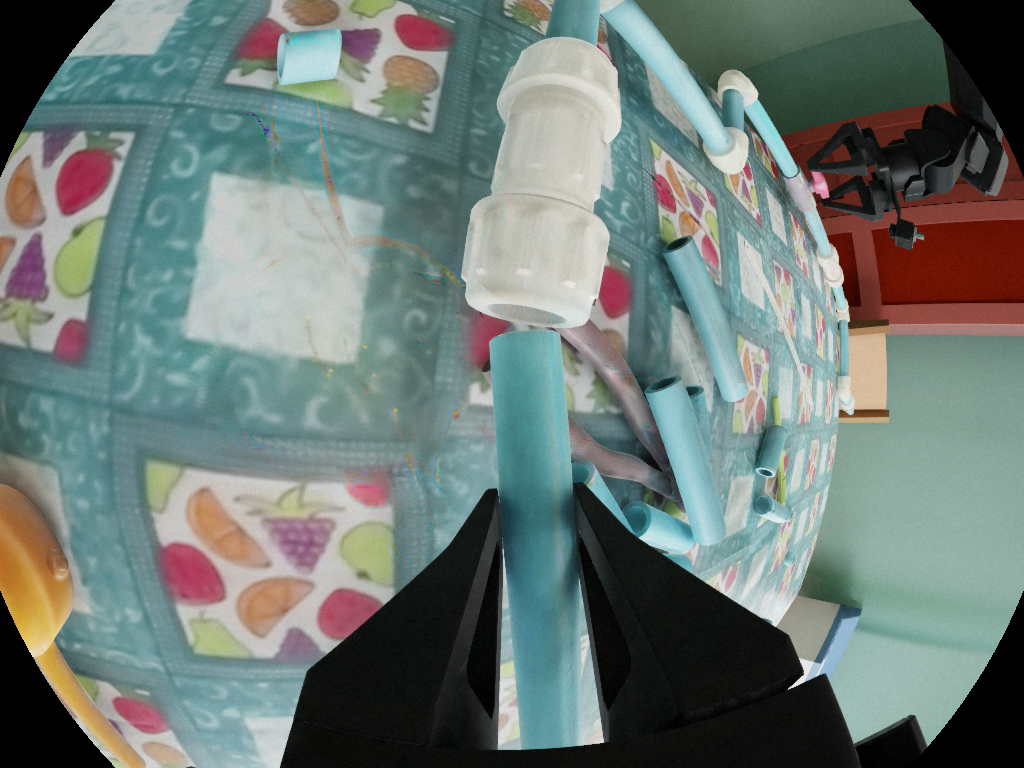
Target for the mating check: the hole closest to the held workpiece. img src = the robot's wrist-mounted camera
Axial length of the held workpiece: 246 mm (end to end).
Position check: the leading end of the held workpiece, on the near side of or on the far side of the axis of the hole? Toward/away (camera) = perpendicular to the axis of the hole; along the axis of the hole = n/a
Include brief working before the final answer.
Leading end at (524, 336), hole at (526, 314)
Gap along the axis ≈ 5.3 mm
Pushed straight in, it lands at (527, 319)
Its miss has a component of 4.1 px to the far side
Scale that way ≈ 0.65 px/mm
Offset = 4.1 / 0.65 = 6.3 mm
Answer: Far side
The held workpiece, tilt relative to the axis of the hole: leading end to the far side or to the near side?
Far side
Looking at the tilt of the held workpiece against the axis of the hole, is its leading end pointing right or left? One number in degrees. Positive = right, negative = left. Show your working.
Leading end at (524, 336)
50 mm back along its center line: (536, 507)
If it were straight, that would be at (495, 501)
The difference has a component of 40.6 px right
At about 3.4 px/mm, that's 40.6 / 3.4 = 11.9 mm
Its rear end leans asin(11.9 / 50) = 14° that way, so its leading end points left
Answer: -14
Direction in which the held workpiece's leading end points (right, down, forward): [-0.07, -0.99, 0.13]
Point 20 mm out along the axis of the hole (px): (514, 385)
